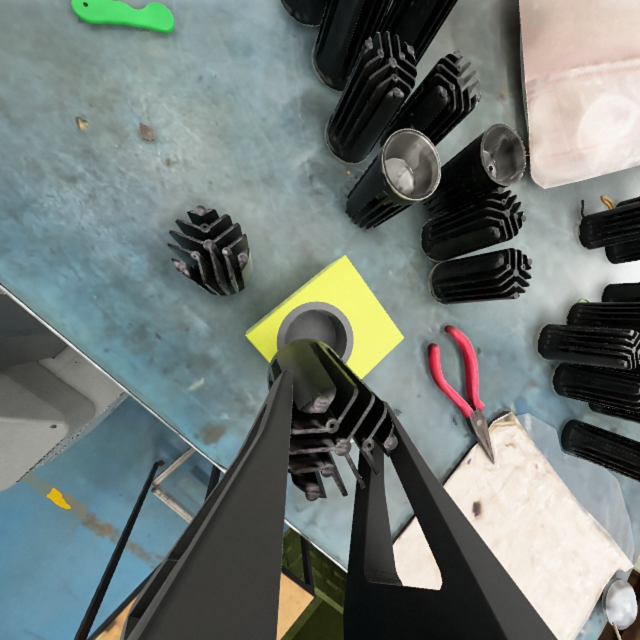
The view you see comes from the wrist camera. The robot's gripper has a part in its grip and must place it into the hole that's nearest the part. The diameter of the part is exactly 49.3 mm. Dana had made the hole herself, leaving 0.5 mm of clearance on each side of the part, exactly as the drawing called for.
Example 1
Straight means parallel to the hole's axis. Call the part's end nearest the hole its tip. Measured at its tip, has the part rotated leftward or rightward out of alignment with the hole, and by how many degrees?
Rightward, 2°

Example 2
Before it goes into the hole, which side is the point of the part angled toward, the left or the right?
It's angled toward the right.

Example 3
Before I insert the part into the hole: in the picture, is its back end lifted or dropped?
Dropped

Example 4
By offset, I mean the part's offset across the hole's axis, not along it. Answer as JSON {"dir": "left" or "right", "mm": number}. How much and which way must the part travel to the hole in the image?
{"dir": "right", "mm": 15.4}

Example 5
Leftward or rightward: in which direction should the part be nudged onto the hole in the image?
Rightward

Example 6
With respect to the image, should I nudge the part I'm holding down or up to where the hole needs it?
up

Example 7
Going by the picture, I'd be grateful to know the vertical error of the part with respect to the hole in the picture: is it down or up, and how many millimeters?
Down, 18.7 mm
